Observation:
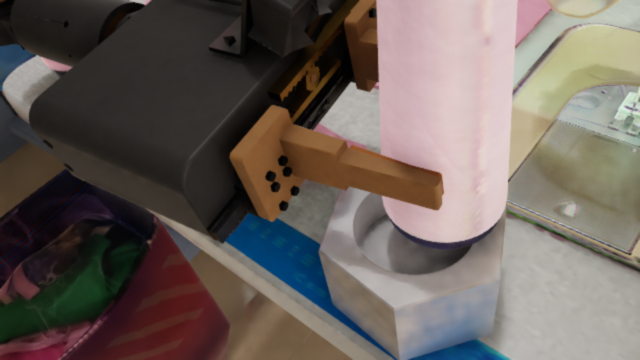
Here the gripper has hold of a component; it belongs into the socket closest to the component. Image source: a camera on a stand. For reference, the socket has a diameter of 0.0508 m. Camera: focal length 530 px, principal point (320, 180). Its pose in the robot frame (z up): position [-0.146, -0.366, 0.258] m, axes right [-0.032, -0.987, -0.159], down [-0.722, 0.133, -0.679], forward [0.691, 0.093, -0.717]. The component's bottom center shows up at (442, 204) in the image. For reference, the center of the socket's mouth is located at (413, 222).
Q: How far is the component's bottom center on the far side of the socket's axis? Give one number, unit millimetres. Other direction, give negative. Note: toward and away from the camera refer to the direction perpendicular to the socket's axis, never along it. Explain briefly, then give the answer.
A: Bottom at (442, 204), socket at (413, 222)
Gap along the axis ≈ 0.8 mm
Pushed straight in, it lands at (442, 205)
Its miss has a component of 17.0 px farther from the camera
Scale that way ≈ 1.85 px/mm
Offset = 17.0 / 1.85 = 9.2 mm
Answer: 9.2

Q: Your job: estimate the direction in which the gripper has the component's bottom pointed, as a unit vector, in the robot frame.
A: [0.01, 0.00, -1.00]

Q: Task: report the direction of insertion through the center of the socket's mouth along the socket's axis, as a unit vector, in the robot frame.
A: [0.00, 0.00, -1.00]

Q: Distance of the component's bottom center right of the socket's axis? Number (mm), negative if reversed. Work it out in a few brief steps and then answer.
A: Bottom at (442, 204), socket at (413, 222)
Gap along the axis ≈ 0.8 mm
Pushed straight in, it lands at (442, 205)
Its miss has a component of 29.5 px right
Scale that way ≈ 2.43 px/mm
Offset = 29.5 / 2.43 = 12.1 mm
Answer: 12.1

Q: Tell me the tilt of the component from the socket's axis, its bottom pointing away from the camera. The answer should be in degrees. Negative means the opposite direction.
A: 1

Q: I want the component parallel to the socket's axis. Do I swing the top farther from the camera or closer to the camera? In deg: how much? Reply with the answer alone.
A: farther, 1 degree

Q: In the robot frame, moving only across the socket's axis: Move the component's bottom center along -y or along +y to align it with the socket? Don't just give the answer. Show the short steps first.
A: Move right ≈ -12.1 mm, along [-0.15, -0.99, 0.00]
Move farther from the camera ≈ -9.2 mm, along [0.99, -0.15, 0.00]
y: -12.1 × -0.99 + -9.2 × -0.15 = 13.4 mm
Answer: +y

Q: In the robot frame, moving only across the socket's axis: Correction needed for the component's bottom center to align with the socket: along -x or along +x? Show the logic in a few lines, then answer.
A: Move right ≈ -12.1 mm, along [-0.15, -0.99, 0.00]
Move farther from the camera ≈ -9.2 mm, along [0.99, -0.15, 0.00]
x: -12.1 × -0.15 + -9.2 × 0.99 = -7.3 mm
Answer: -x
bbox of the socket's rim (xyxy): [352, 178, 476, 274]
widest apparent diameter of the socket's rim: 124 px
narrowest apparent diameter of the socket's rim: 97 px
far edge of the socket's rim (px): (413, 177)
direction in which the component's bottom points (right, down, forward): [0.16, 0.67, 0.72]
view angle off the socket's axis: 38 degrees
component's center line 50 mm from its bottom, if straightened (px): (443, 113)
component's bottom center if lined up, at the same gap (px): (413, 221)
